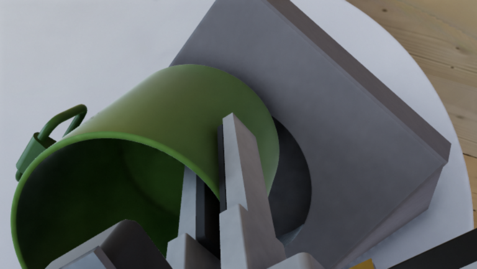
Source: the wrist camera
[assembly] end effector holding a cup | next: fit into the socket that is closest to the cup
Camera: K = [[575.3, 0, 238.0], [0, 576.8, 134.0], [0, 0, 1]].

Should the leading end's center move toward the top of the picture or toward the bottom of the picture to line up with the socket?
down
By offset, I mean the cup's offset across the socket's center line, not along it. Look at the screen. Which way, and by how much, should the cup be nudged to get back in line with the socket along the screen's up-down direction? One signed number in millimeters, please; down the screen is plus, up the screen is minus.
+18.9 mm
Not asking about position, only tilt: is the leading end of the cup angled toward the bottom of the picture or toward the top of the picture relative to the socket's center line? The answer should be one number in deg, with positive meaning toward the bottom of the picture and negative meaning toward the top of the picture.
-6
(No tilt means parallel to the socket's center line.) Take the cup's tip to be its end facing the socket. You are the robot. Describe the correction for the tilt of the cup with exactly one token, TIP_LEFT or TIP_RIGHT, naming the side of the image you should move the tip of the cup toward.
TIP_RIGHT
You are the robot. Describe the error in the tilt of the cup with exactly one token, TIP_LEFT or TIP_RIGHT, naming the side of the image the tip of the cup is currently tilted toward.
TIP_LEFT
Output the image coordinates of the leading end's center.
(196, 145)
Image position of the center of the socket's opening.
(230, 182)
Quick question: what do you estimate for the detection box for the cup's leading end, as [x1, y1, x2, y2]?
[118, 63, 279, 220]
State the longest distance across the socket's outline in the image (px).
167 px
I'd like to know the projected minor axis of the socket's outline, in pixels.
145 px
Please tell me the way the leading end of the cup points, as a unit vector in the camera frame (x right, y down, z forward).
[0.19, -0.34, 0.92]
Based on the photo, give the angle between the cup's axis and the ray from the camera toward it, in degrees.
26°
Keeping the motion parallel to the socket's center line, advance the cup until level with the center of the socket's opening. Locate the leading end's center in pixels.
(205, 141)
